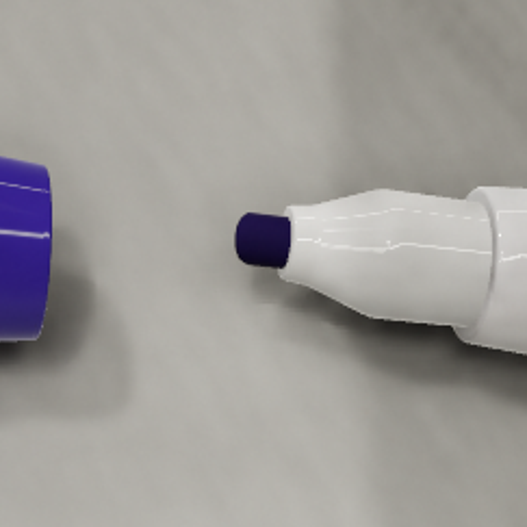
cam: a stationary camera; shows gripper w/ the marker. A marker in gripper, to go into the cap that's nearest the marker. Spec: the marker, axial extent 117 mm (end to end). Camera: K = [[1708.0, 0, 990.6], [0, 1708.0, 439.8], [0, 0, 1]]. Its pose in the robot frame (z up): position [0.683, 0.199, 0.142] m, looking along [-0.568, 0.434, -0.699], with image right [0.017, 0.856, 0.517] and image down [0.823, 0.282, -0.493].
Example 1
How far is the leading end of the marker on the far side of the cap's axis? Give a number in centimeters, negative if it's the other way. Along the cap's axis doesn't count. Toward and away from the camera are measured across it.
0.19

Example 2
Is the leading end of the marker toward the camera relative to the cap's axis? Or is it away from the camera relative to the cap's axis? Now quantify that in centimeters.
Away, 0.19 cm

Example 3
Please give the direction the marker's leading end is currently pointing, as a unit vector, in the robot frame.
[0.26, -0.96, 0.01]

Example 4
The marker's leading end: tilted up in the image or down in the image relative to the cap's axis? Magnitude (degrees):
Up, 1°

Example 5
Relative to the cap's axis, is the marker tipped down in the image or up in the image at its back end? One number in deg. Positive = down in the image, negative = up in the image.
1

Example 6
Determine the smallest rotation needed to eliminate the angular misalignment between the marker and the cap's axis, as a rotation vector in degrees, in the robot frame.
[1, 0, 1]
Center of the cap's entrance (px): [40, 252]
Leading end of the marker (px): [231, 236]
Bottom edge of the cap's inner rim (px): [36, 328]
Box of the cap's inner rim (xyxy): [31, 177, 50, 327]
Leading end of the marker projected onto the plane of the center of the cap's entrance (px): [39, 217]
